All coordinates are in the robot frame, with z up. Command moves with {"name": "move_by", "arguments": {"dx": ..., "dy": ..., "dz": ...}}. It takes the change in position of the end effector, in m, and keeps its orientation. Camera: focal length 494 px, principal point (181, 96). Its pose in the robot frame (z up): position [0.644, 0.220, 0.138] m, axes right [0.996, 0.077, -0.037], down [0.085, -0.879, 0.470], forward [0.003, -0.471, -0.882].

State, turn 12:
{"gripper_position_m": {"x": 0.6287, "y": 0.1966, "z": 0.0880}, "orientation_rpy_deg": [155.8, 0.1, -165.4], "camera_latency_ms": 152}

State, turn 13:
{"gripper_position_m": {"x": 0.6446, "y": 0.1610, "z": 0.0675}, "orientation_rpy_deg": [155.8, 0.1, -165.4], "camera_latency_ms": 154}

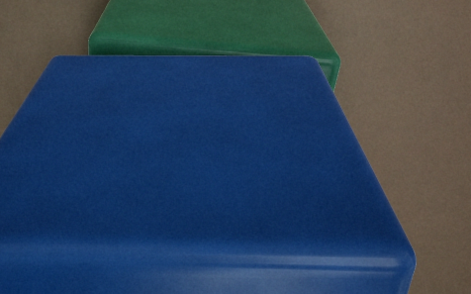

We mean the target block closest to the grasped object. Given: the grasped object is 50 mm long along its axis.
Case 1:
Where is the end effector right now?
{"x": 0.6446, "y": 0.1610, "z": 0.0675}

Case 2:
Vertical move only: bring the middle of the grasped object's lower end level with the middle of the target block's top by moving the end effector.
{"name": "move_by", "arguments": {"dx": 0.0000, "dy": 0.0000, "dz": -0.0028}}
